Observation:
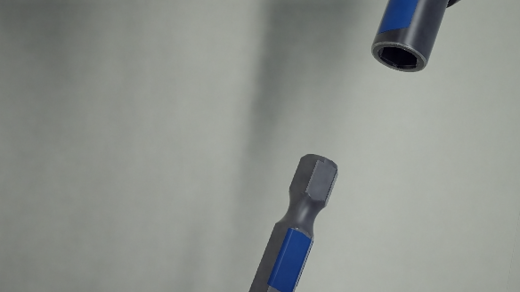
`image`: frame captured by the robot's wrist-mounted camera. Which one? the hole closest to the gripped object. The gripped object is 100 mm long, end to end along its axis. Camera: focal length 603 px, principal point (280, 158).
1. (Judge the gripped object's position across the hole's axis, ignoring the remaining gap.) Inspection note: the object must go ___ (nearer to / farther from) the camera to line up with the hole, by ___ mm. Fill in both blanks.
Farther from, 2.0 mm
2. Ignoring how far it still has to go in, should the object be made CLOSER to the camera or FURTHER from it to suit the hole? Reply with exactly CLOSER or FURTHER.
FURTHER
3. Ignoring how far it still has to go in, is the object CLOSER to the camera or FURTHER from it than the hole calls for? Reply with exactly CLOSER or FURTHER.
CLOSER
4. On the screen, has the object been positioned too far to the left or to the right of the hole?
It has been positioned too far to the left.
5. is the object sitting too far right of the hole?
no
